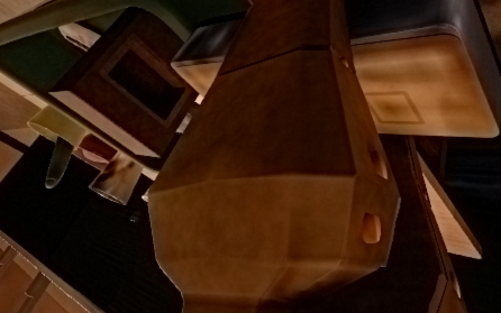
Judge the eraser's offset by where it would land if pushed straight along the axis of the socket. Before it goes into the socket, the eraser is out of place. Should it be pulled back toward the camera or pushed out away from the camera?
Pushed out

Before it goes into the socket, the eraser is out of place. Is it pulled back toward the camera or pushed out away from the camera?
Pulled back
